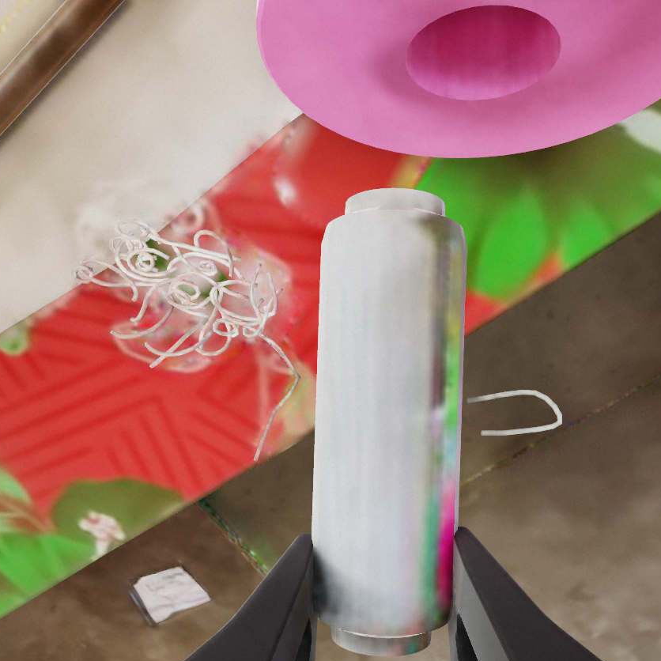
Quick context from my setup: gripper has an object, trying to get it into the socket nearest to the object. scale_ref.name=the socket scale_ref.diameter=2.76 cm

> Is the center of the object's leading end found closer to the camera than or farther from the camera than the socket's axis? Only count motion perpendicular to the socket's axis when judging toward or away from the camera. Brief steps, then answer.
Leading end at [395, 205], socket at [481, 58]
Gap along the axis ≈ 28.2 mm
Pushed straight in, it lands at [399, 52]
Its miss has a component of 9.8 px closer to the camera
Scale that way ≈ 3.42 px/mm
Offset = 9.8 / 3.42 = 2.9 mm
Answer: closer

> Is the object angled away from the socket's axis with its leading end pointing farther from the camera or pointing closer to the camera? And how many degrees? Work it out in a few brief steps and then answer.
If it were straight, the object would be seen about 69° from end-on
It's seen about 72° from end-on
Its back end leans 72 - 69 = 3° farther from the camera, so its leading end points closer to the camera
Answer: 3° closer

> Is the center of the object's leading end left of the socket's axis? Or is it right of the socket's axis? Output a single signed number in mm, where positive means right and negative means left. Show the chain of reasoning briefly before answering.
Leading end at [395, 205], socket at [481, 58]
Gap along the axis ≈ 28.2 mm
Pushed straight in, it lands at [399, 52]
Its miss has a component of 82.3 px left
Scale that way ≈ 5.57 px/mm
Offset = 82.3 / 5.57 = 14.8 mm
Answer: -14.8

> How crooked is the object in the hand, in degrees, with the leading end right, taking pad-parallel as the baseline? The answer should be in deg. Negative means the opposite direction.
1
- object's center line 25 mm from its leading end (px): [390, 345]
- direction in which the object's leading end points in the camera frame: [0.03, -1.00, 0.01]
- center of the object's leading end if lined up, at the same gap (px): [478, 210]
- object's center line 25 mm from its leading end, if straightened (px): [391, 345]
